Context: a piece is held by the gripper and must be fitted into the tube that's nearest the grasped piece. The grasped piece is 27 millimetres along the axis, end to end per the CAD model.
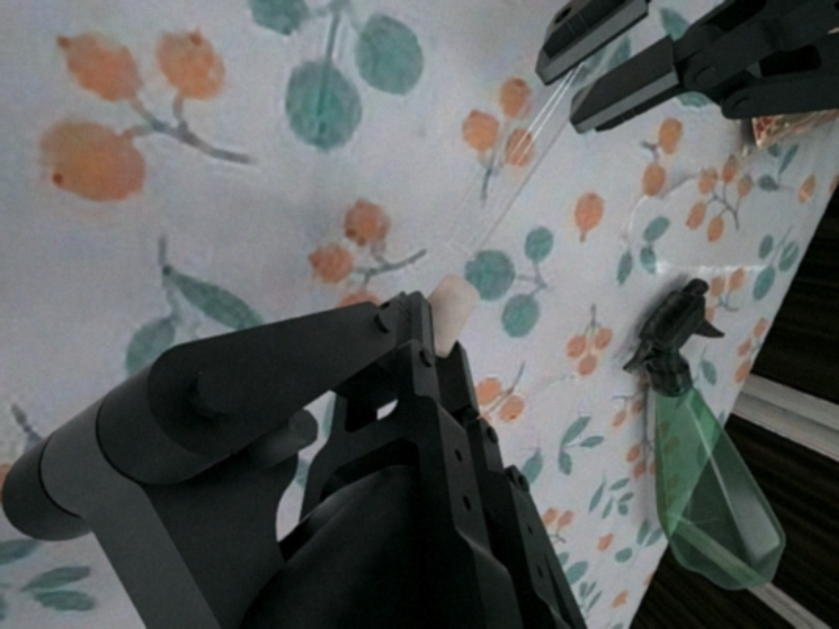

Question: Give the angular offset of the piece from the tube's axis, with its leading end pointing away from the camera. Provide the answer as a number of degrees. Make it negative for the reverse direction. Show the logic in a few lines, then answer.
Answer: If it were straight, the piece would be seen about 84° from end-on
It's seen about 67° from end-on
Its rear end leans 84 - 67 = 17° toward the camera, so its leading end points away from the camera
Answer: 17
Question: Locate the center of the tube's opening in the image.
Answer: x=454, y=248
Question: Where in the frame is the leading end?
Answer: x=462, y=286
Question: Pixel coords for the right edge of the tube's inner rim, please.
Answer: x=471, y=259
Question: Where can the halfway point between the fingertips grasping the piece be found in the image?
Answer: x=420, y=342
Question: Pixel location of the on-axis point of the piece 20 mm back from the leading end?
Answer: x=434, y=327
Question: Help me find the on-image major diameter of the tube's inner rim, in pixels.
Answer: 41 px
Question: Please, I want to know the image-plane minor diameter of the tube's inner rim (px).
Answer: 8 px
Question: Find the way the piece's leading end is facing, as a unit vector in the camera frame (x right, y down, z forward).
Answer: [0.55, -0.79, 0.27]
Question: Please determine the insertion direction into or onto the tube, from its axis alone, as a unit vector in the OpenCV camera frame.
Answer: [0.56, -0.83, -0.01]
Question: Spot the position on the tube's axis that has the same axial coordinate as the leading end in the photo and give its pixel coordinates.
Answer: x=437, y=273
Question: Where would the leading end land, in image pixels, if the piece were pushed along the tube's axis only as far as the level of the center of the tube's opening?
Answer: x=480, y=259
